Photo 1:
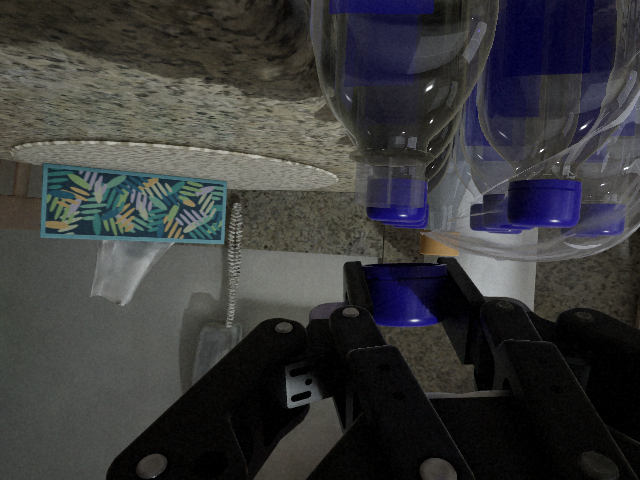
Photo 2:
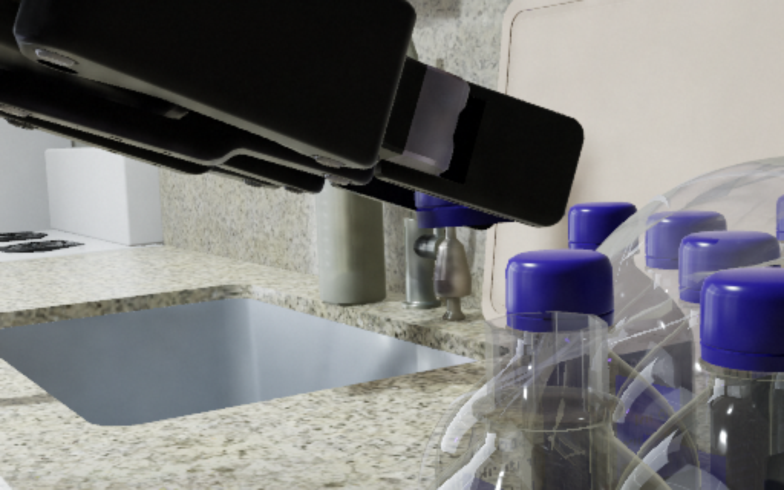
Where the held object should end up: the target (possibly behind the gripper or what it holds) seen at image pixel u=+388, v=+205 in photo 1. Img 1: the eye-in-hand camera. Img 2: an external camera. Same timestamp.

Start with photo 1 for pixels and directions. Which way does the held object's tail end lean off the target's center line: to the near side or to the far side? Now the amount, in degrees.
1° to the near side
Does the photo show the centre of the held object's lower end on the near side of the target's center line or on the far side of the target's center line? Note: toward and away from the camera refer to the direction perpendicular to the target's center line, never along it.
Near side
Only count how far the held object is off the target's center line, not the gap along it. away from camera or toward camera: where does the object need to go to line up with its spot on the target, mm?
away from camera, 8 mm
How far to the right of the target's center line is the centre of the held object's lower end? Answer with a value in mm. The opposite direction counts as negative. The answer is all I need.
+6
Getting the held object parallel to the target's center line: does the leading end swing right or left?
Right
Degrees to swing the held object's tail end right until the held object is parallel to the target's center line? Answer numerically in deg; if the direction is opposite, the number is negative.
-4
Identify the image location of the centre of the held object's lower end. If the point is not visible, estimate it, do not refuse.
[402, 264]
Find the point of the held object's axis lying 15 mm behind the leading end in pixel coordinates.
[403, 307]
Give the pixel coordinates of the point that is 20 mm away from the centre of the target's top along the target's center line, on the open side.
[385, 258]
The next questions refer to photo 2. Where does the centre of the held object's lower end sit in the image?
[491, 221]
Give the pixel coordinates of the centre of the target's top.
[544, 322]
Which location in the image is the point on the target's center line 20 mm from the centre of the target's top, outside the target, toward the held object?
[542, 226]
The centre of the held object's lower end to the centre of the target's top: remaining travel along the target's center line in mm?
21 mm
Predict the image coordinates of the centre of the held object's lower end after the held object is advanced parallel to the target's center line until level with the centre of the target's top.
[494, 322]
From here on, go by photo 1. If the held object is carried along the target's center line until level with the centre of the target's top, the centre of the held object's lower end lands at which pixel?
[405, 204]
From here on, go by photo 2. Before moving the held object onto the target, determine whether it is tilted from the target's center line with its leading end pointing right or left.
Right
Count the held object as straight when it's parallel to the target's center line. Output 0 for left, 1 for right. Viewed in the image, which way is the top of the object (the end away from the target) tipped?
0
